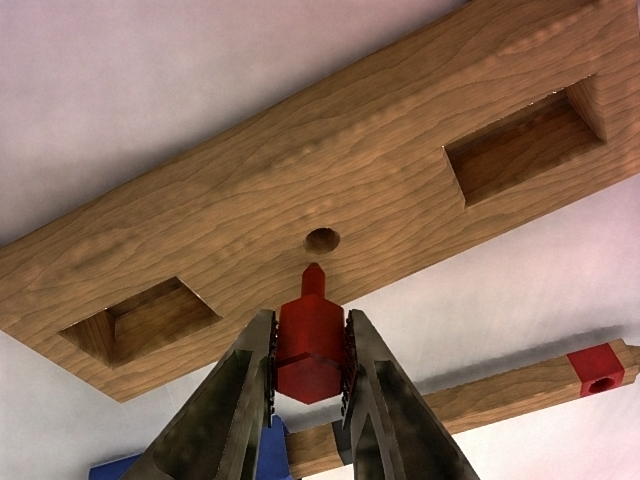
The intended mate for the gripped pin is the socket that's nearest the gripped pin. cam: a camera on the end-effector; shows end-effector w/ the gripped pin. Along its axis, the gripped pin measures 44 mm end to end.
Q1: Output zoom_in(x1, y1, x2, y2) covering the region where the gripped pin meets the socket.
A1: zoom_in(230, 210, 380, 360)
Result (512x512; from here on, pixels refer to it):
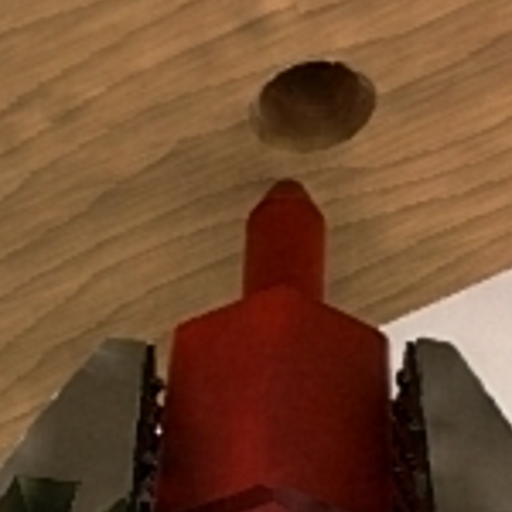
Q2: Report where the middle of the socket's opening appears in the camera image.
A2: (312, 107)
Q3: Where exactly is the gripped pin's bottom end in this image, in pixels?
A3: (288, 191)
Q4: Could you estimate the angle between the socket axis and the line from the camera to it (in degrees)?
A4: 46°
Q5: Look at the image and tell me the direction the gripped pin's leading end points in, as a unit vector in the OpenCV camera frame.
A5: [0.02, -0.60, 0.80]
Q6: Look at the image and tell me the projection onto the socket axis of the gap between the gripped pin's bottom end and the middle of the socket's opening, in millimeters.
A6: 1 mm
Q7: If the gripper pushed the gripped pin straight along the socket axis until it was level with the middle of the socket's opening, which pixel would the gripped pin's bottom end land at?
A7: (285, 179)
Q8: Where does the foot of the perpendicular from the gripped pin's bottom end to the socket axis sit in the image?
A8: (315, 118)
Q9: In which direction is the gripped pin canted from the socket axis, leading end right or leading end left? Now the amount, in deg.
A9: Right, 10°
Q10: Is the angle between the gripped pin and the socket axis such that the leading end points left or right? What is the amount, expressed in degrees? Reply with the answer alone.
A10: Right, 10°
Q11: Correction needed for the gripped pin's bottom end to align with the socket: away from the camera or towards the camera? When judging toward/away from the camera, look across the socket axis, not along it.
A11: Towards
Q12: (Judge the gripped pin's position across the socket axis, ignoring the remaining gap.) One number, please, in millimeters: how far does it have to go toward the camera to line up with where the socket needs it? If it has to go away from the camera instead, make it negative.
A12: +8 mm
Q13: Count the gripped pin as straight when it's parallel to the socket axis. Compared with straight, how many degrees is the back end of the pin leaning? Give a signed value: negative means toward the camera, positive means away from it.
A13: -11°
